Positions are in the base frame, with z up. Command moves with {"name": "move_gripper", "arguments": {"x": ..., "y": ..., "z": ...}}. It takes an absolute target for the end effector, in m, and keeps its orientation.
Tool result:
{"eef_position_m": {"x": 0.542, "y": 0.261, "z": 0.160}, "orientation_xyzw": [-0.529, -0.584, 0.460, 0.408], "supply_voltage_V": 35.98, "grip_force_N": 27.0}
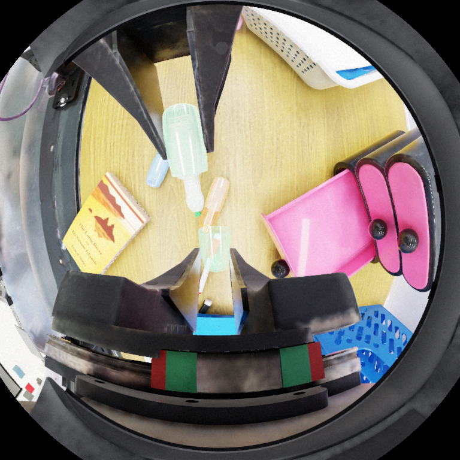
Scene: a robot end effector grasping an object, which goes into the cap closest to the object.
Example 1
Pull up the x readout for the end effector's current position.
0.542
